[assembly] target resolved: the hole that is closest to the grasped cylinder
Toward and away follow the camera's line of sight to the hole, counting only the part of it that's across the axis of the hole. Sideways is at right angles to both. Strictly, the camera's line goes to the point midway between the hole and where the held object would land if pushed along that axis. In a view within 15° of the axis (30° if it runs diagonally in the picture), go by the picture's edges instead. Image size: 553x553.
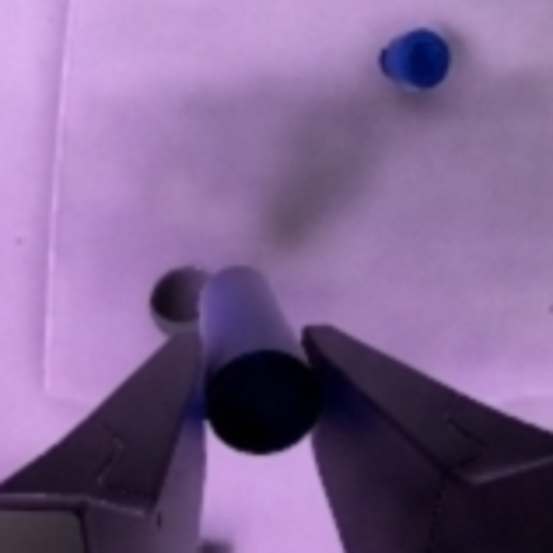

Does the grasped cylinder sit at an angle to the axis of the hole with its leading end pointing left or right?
right
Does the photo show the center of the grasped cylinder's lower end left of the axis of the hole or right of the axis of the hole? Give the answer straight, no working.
right
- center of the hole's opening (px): (188, 304)
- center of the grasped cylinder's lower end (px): (238, 303)
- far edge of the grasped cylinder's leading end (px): (256, 336)
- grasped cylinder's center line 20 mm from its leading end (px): (246, 335)
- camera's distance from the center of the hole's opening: 15.8 cm
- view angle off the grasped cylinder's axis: 16 deg
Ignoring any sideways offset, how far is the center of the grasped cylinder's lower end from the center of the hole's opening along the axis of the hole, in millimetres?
Unclear from this far: roughly 14 to 31 mm. A closer look would help.
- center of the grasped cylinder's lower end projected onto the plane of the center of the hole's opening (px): (224, 284)
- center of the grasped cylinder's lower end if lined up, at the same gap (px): (197, 325)
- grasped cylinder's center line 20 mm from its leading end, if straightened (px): (259, 333)
